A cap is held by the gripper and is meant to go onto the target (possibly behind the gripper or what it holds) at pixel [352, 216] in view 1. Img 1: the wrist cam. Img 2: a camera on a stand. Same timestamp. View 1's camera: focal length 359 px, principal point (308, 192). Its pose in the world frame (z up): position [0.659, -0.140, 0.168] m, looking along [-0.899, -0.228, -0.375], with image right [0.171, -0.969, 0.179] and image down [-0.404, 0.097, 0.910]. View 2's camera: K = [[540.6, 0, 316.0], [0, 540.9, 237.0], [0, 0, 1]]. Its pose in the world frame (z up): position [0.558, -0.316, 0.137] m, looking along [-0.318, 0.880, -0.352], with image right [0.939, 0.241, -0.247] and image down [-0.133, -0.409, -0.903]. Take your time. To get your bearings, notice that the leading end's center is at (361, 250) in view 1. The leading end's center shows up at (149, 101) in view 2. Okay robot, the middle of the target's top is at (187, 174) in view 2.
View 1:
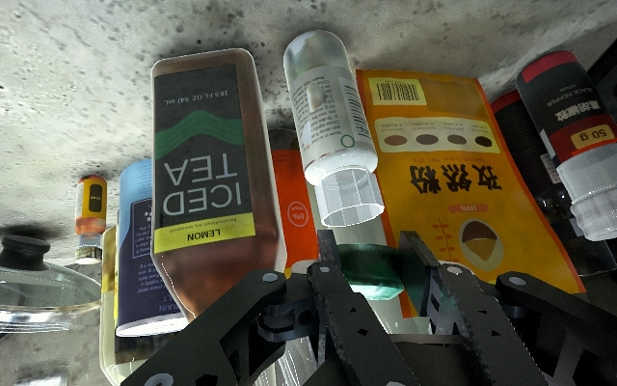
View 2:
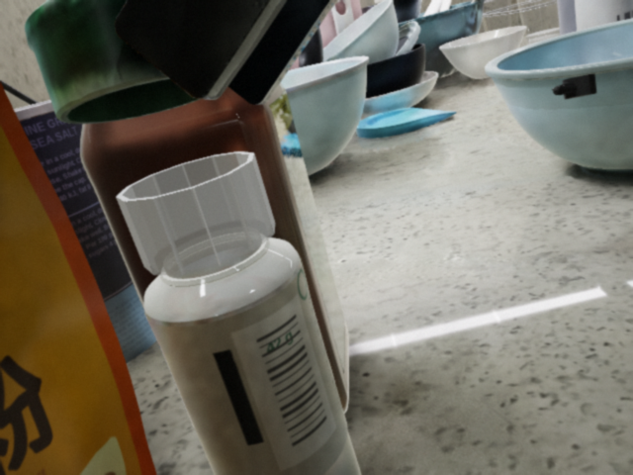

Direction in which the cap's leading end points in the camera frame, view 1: [0.04, -0.94, 0.33]
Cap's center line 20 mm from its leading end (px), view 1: (361, 291)
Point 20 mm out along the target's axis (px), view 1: (361, 253)
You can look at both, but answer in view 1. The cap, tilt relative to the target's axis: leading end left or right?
Right
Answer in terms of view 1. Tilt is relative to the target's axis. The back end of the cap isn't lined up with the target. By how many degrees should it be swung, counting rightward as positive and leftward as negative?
+13°
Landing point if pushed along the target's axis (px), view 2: (176, 177)
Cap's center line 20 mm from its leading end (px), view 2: (120, 12)
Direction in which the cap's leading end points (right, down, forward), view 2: [0.27, 0.95, 0.13]
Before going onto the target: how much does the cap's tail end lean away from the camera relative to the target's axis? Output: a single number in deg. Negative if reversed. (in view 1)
1
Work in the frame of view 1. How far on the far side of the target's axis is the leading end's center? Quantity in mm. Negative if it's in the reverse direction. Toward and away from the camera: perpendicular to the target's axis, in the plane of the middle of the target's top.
2.7
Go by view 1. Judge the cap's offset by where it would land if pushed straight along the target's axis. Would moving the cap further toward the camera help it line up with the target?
Yes
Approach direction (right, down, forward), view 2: [0.25, 0.90, 0.35]
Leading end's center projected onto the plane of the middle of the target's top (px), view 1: (352, 217)
